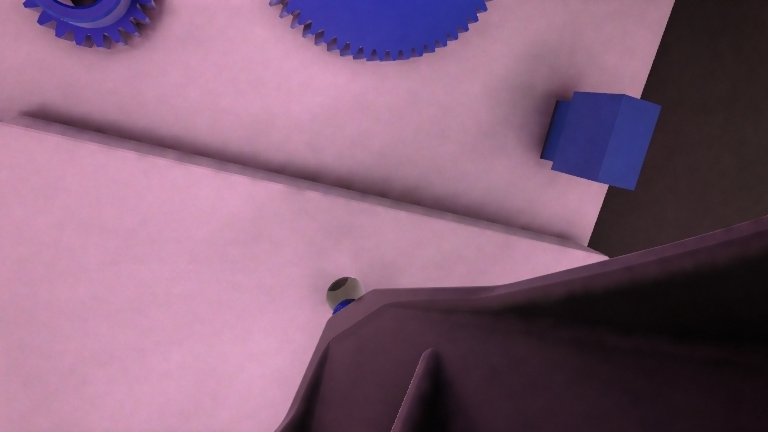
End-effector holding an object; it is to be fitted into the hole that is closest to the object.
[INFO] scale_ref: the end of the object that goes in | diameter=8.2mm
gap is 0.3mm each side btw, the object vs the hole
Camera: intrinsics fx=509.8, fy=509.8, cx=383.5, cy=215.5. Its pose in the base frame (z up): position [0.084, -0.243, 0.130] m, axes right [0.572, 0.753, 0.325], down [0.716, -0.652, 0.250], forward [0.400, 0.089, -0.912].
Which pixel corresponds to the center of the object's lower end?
[349, 315]
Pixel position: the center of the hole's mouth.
[345, 295]
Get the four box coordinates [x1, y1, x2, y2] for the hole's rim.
[326, 277, 364, 313]
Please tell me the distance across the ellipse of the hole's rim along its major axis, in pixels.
39
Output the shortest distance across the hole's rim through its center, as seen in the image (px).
34
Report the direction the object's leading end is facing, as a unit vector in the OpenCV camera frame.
[-0.24, -0.14, 0.96]
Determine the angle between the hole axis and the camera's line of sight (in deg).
28
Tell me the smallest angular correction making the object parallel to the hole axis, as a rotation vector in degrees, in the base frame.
[0, 9, 0]
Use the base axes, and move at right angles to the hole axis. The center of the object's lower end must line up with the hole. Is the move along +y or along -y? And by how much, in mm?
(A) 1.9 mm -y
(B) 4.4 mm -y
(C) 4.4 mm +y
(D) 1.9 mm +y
D
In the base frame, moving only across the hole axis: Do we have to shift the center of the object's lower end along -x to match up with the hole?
Yes
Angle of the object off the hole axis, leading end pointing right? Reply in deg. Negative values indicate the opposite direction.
5
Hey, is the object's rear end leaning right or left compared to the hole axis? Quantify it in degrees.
5 degrees left
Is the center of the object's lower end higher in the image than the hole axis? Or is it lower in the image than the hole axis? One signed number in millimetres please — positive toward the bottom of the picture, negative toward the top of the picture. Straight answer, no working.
1.6
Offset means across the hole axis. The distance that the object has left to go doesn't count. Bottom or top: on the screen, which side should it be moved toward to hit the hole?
top
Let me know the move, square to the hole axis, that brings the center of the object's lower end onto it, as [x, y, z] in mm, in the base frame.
[-0.6, 1.9, 0.0]
